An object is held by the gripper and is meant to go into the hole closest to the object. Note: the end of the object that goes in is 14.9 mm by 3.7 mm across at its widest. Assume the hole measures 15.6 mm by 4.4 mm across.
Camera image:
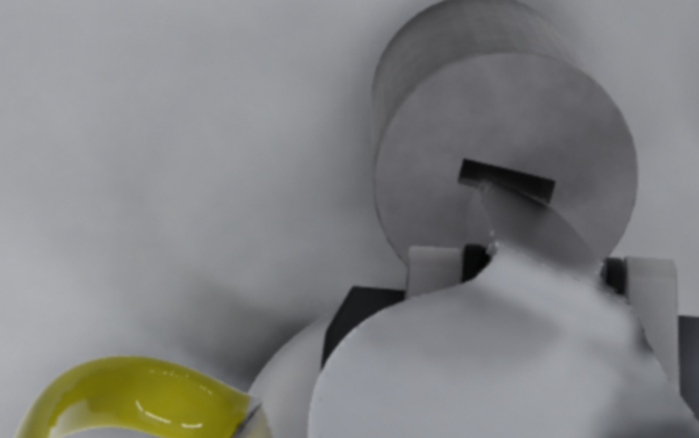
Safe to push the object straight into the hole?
Not yet. Swing the object's rear end 14° away from the viewer, pivoting on its leading end. Twist it 10° anticlockwise, as seen from its rear end. Shift the object 3.0 mm toward the viewer. Then push it straight in.
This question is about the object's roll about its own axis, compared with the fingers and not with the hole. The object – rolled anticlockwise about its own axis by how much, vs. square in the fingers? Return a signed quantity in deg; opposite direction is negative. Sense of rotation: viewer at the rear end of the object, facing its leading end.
-21
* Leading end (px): [513, 201]
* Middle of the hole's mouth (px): [506, 182]
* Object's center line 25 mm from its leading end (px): [518, 212]
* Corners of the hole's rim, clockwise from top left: [463, 157], [556, 180], [548, 205], [456, 183]
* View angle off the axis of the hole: 17°
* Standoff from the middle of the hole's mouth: 1.3 mm
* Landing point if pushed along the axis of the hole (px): [513, 198]
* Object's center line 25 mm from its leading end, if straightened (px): [531, 251]
